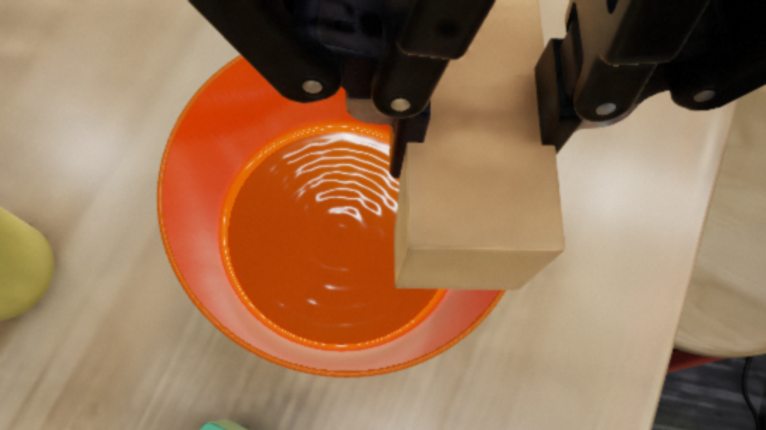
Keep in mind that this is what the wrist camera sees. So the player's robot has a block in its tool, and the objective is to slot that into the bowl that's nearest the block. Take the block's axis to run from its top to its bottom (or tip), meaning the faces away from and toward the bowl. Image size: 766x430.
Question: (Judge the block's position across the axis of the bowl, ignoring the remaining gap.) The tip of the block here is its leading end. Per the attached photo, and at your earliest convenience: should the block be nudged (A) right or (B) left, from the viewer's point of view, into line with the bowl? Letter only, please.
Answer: B
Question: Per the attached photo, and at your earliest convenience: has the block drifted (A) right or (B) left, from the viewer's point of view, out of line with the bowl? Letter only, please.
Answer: A
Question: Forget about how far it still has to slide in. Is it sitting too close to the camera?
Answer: No
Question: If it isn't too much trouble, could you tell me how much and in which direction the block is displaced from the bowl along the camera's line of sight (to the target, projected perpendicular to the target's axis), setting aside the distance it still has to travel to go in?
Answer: 13.6 mm away from the camera
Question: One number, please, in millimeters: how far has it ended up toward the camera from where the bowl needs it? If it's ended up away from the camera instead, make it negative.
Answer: -13.6 mm
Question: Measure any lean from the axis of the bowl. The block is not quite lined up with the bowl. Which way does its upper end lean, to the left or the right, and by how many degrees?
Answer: To the left, 3°
